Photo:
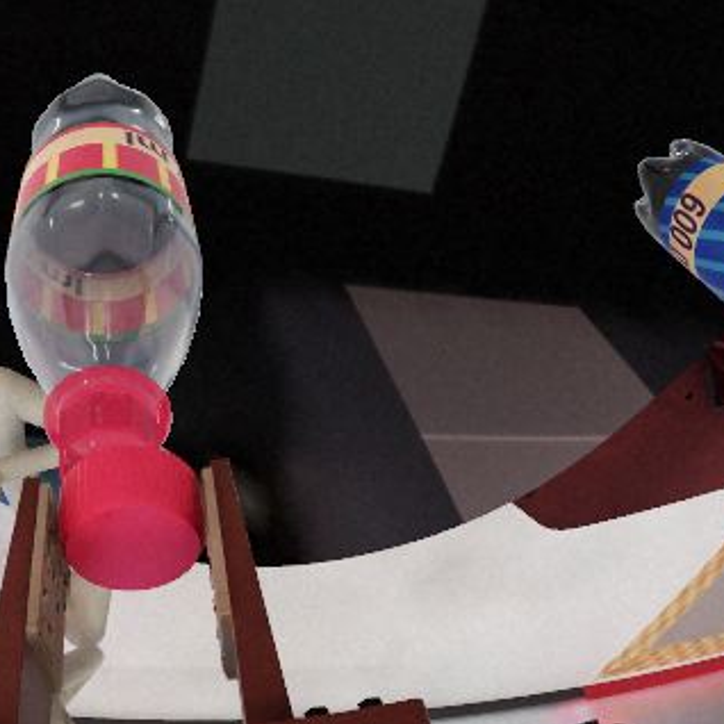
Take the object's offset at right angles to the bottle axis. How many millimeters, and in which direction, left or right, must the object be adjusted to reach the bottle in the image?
4.4 mm, left

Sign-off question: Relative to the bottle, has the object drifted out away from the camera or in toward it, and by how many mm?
In toward the camera, 3.4 mm
